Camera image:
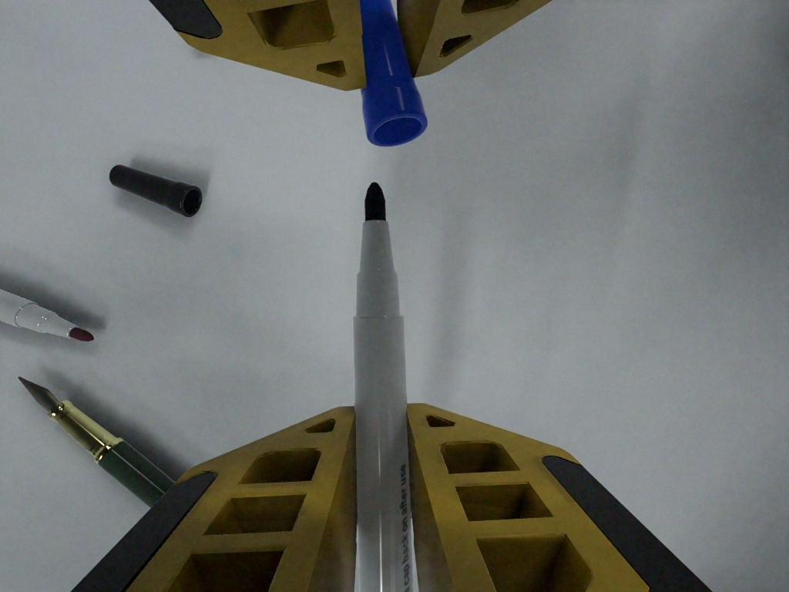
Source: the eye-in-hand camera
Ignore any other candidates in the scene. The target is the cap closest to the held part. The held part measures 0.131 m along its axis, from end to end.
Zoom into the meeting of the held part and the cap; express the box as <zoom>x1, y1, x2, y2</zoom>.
<zoom>230, 60, 520, 350</zoom>
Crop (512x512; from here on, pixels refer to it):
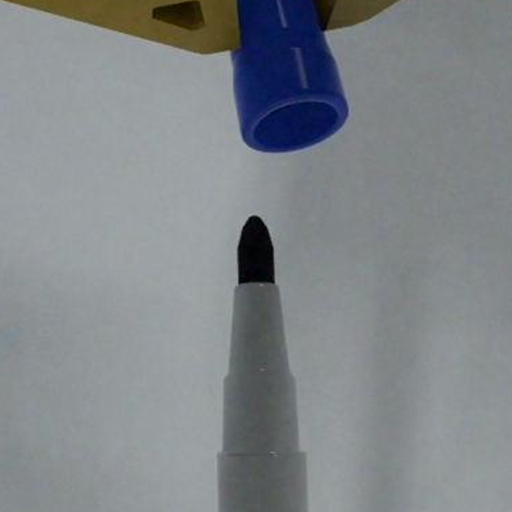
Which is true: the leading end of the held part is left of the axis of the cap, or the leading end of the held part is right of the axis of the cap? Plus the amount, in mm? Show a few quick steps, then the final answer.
Leading end at [254, 216], cap at [295, 126]
Gap along the axis ≈ 10.4 mm
Pushed straight in, it lands at [236, 136]
Its miss has a component of 59.5 px left
Scale that way ≈ 8.02 px/mm
Offset = 59.5 / 8.02 = 7.4 mm
So: left, 7.4 mm
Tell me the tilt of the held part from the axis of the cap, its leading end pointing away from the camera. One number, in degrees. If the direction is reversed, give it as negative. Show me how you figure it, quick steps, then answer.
If it were straight, the held part would be seen about 69° from end-on
It's seen about 76° from end-on
Its back end leans 76 - 69 = 7° away from the camera, so its leading end points towards the camera
So: -7
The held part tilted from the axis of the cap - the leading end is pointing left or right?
right
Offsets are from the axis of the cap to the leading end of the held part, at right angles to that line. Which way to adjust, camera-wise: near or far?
Far.
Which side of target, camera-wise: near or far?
Near.
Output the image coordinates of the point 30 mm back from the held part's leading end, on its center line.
[261, 458]
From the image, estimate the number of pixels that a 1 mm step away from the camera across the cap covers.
3.9
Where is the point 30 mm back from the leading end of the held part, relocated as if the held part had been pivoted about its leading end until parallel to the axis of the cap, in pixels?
[307, 454]
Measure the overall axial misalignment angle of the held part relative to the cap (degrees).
13 deg
